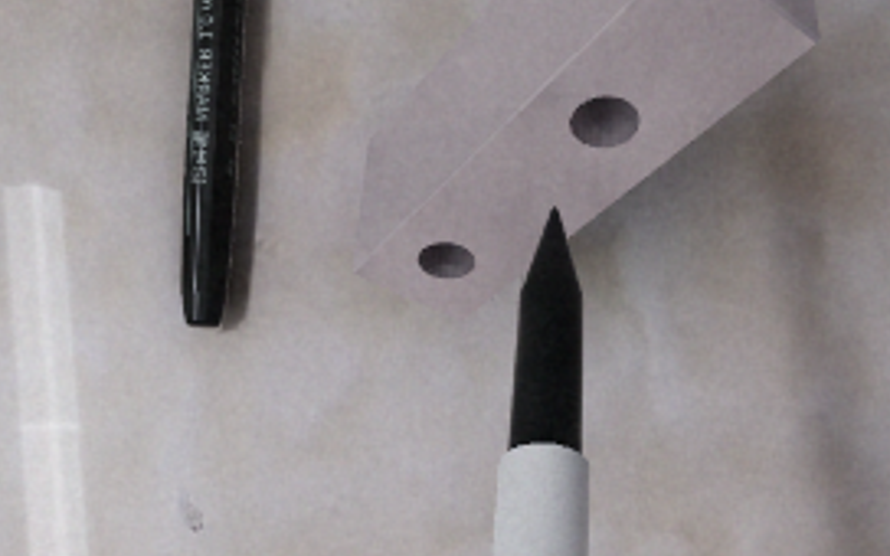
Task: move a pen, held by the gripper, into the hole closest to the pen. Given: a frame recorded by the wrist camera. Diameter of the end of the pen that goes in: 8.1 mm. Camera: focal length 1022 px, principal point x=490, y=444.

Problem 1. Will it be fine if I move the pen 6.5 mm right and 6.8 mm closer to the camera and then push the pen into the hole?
No. Swing the pen's back end 4° farther from the camera, pivoting on its leading end. Then make that move, and push it straight in.

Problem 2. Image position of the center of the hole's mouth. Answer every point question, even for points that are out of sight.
x=604, y=122

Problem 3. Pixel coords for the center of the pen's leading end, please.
x=555, y=206

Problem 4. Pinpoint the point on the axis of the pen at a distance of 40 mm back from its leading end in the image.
x=544, y=467

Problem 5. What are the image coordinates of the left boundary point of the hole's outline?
x=569, y=124

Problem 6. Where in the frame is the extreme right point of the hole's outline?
x=640, y=121

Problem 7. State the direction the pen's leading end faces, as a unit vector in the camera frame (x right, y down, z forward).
[0.06, -0.85, 0.53]

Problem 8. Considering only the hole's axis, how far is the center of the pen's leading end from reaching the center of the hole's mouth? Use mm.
7.8 mm

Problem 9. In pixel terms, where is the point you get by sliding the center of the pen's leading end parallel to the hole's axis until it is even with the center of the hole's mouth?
x=555, y=162
